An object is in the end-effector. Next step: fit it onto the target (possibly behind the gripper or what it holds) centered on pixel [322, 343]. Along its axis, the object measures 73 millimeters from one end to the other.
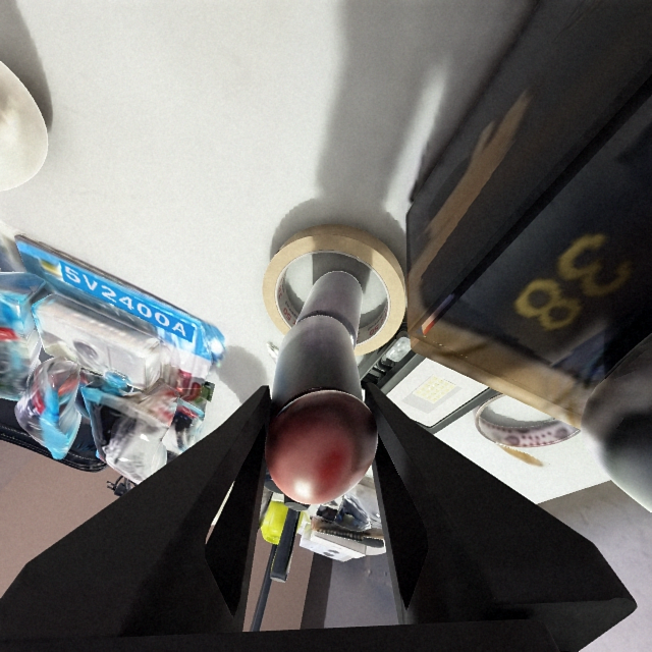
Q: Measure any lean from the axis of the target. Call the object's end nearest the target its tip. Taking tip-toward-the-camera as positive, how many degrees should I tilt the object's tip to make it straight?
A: 19 degrees

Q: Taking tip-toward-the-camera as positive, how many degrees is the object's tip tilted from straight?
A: -19 degrees

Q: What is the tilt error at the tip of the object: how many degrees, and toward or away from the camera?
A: 19° away from the camera

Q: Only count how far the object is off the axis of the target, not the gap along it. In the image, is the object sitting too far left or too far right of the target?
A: Left

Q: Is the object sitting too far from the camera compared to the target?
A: No

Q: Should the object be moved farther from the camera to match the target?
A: Yes

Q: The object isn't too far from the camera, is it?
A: No, it isn't.

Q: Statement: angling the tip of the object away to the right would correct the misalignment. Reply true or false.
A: true
